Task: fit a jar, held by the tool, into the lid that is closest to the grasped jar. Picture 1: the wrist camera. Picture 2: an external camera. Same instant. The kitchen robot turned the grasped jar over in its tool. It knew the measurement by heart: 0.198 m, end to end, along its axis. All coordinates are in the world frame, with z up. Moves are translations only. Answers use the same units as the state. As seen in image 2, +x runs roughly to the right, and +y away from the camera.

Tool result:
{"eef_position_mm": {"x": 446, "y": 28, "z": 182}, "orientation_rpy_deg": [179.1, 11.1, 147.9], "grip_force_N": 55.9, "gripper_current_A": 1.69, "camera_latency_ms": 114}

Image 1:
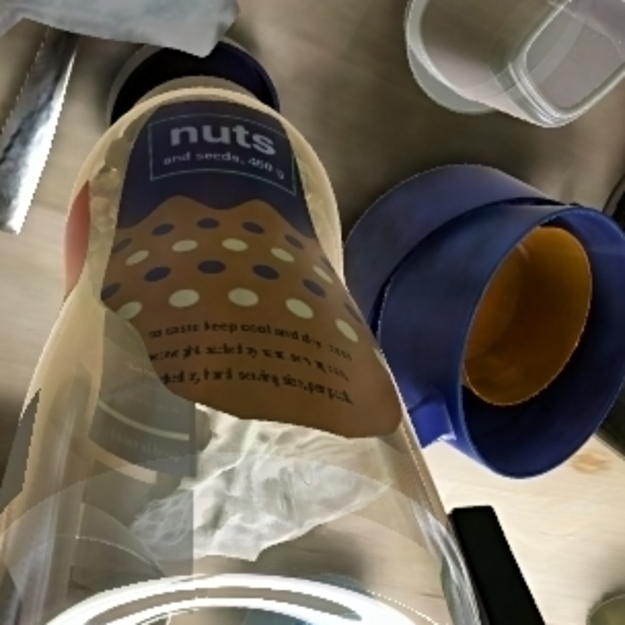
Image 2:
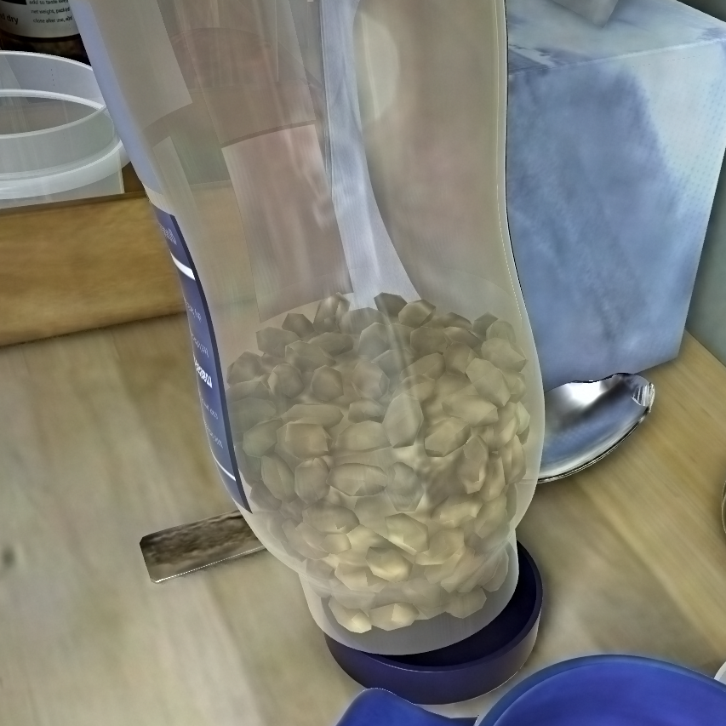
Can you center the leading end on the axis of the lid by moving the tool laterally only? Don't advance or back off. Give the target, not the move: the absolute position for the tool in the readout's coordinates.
{"x": 452, "y": 33, "z": 182}
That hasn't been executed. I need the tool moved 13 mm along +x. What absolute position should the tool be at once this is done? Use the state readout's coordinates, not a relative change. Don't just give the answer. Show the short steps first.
Now at {"x": 446, "y": 28, "z": 182}
Move by {"x": 13, "y": 0, "z": 0}
x: 446 + 13 = 459
y: 28 + 0 = 28
z: 182 + 0 = 182
Answer: {"x": 459, "y": 28, "z": 182}
